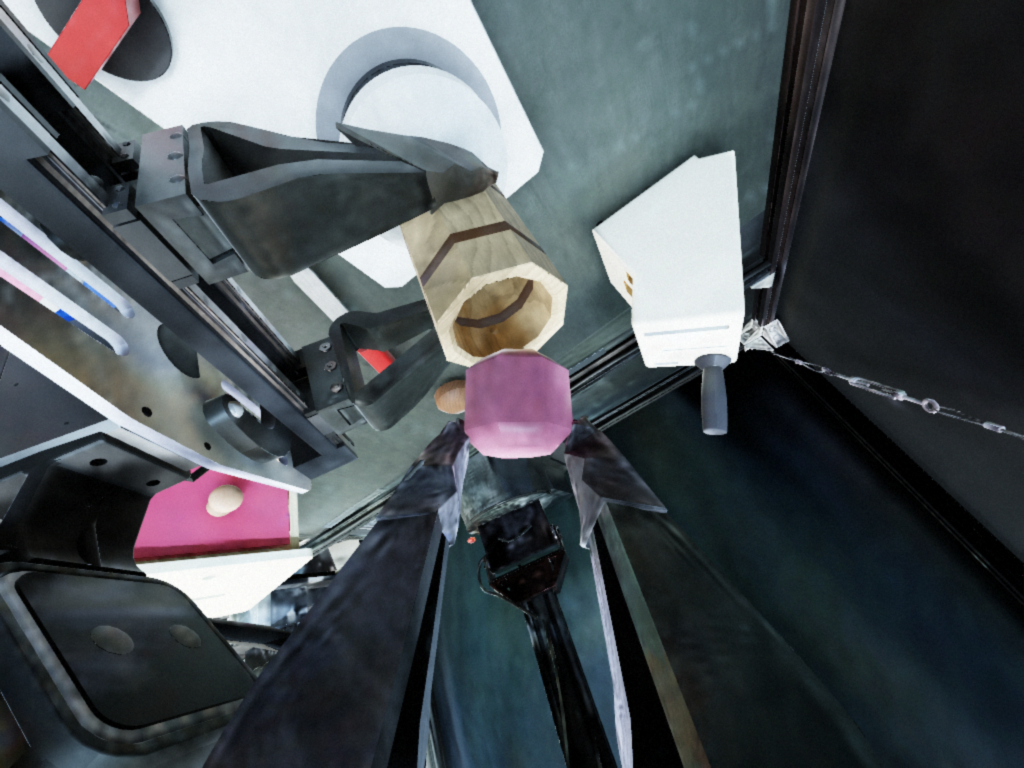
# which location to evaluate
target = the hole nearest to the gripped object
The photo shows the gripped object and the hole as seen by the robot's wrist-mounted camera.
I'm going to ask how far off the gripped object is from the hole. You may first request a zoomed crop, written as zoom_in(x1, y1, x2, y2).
zoom_in(340, 210, 680, 550)
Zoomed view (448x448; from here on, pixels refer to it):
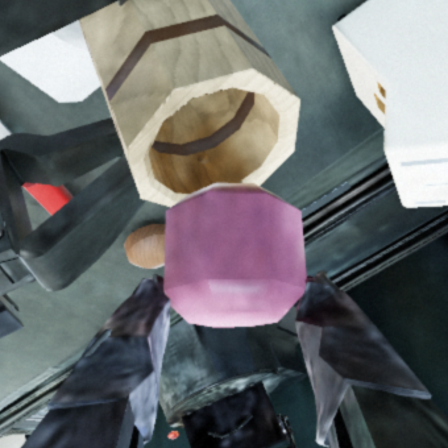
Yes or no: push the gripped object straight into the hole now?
No. Swing the gripped object's rear end 22° right and 8° to the near side, pivoting on its leading end. Move the gripped object 2.6 mm right and 4.4 mm to the far side. Then push it straight in.
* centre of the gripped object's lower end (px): [231, 201]
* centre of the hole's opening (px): [218, 150]
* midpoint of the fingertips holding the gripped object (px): [230, 278]
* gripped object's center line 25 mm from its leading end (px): [234, 319]
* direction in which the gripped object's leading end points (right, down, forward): [-0.02, -0.93, 0.36]
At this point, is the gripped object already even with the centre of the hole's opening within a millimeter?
no
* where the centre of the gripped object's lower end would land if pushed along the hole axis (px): [203, 143]
